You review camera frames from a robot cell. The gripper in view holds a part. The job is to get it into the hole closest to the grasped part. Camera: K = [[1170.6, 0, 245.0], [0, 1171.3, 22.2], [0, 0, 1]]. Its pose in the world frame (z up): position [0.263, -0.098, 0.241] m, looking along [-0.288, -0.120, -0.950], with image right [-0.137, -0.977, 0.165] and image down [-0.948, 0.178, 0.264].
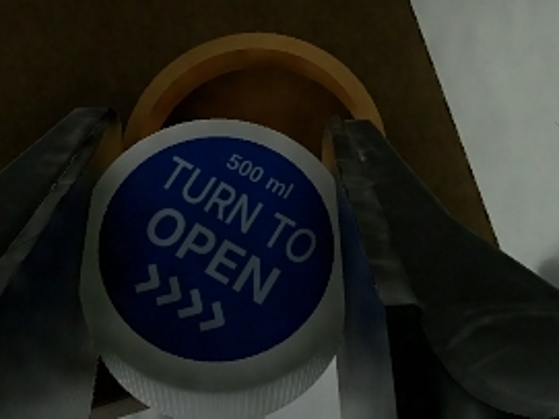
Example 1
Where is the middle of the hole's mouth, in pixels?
(252, 159)
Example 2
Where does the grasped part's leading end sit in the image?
(218, 288)
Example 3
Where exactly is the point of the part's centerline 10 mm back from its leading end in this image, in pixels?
(217, 259)
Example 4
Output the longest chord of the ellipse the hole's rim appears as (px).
236
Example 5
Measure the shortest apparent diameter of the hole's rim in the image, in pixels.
228
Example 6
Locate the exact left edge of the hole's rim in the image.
(136, 162)
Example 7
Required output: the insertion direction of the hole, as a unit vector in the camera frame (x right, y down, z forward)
[0.10, 0.34, 0.94]
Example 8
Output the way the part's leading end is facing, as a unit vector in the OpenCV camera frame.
[0.00, 0.51, 0.86]
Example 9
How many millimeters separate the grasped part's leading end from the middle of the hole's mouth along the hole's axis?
Can't tell exactly from nearly end-on: roughly 16 to 33 mm. A look from the side would settle it.
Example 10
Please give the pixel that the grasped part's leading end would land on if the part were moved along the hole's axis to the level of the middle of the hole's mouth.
(236, 307)
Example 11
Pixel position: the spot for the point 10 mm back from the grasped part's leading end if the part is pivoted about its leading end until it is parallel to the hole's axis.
(207, 276)
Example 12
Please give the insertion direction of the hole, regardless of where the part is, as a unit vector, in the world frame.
[-0.60, -0.15, -0.78]
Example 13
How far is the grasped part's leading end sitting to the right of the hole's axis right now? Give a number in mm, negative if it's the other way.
-2.2
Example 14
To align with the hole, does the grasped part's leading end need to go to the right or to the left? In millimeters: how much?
2.2 mm right
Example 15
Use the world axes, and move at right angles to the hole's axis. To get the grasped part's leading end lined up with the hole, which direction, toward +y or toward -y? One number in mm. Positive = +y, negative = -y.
-6.2
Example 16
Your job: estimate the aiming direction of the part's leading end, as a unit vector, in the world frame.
[-0.73, -0.01, -0.68]
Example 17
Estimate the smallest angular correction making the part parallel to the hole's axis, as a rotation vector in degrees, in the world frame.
[-6, -9, 6]
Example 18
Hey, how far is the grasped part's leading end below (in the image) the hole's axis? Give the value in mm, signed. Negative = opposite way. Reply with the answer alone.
19.7
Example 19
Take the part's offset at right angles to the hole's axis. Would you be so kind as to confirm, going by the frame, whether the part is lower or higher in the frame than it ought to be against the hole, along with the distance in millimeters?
Lower, 19.7 mm
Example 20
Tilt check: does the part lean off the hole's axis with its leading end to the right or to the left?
left
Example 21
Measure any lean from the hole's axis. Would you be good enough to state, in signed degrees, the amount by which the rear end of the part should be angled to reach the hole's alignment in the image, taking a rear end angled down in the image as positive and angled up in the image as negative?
+11°
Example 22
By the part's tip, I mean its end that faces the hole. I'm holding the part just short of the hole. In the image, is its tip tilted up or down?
Down
